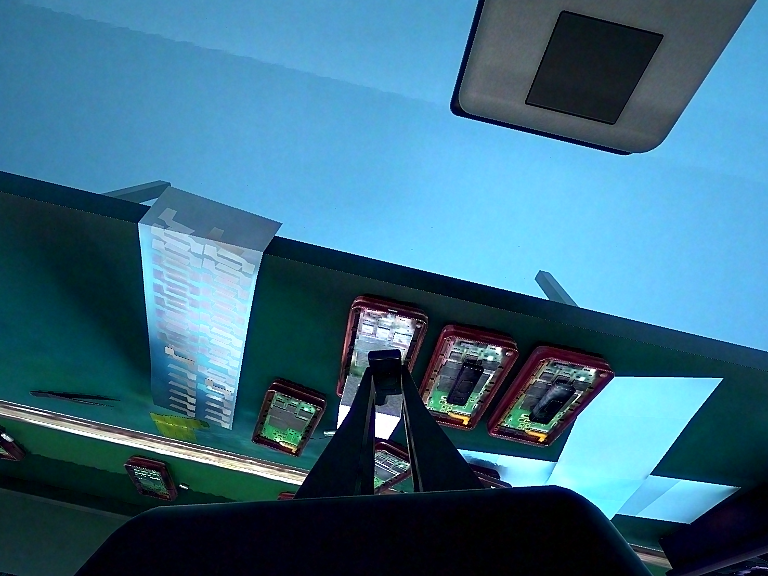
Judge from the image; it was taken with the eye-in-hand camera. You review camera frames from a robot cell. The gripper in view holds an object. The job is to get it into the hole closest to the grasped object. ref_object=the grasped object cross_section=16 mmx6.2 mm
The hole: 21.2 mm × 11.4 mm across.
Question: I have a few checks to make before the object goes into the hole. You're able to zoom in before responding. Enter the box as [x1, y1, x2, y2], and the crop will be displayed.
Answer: [340, 350, 460, 470]
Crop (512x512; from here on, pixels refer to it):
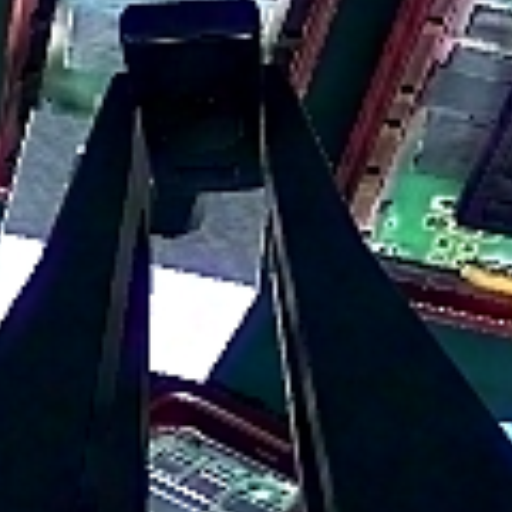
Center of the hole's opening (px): (137, 192)
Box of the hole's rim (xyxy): [66, 146, 208, 237]
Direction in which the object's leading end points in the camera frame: [0.06, 0.67, 0.74]
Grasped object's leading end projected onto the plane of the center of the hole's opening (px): (191, 219)
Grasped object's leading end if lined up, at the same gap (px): (151, 149)
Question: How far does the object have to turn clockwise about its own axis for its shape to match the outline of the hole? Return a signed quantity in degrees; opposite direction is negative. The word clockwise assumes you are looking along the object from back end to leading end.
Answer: +12
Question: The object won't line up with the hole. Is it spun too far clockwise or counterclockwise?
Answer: It's spun 12° too far counterclockwise.
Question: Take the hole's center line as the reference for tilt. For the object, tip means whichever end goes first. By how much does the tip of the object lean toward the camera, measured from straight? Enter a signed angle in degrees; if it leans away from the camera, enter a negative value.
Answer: -5°
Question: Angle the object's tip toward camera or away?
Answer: toward
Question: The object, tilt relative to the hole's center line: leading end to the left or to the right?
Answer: Right
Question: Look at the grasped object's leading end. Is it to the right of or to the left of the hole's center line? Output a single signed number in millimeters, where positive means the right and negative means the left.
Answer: +8.9
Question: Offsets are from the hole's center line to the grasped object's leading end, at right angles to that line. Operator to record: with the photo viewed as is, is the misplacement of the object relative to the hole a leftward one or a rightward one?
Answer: Rightward
